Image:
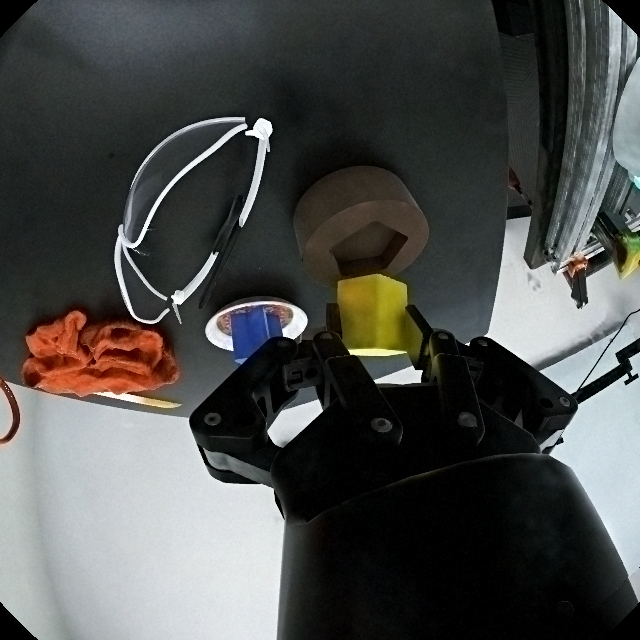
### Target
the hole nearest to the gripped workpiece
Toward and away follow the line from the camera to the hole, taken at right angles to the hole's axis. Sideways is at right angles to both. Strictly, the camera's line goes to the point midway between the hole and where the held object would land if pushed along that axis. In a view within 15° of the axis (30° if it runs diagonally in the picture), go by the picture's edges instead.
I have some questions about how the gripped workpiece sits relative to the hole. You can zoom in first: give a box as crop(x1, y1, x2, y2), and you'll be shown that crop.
crop(250, 190, 470, 410)
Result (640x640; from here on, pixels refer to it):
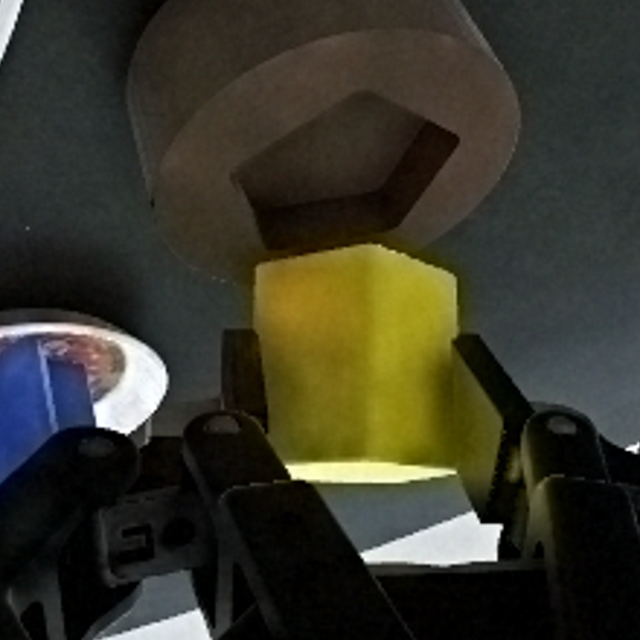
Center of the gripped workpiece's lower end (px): x=352, y=279
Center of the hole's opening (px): x=344, y=179
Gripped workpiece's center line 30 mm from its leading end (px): x=352, y=425
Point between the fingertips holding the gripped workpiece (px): x=348, y=371
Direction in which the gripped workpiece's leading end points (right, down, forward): [0.04, -0.98, 0.21]
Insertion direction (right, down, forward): [-0.22, -0.87, 0.45]
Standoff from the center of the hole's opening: 10.1 mm
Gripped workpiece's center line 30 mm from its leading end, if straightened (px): x=399, y=409
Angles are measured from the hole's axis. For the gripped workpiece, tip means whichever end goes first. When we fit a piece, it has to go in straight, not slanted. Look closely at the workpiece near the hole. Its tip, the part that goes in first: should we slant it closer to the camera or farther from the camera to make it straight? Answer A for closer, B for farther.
B
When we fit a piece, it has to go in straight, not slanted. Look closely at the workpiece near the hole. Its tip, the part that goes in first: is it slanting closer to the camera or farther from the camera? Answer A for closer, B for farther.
A
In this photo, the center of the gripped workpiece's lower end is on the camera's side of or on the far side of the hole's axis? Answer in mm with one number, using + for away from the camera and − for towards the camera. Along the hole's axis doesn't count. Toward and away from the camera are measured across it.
19.2
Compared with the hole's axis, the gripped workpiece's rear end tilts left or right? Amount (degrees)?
Left, 19 deg
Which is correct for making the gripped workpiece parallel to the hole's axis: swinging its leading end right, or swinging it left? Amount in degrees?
Left, 19 deg
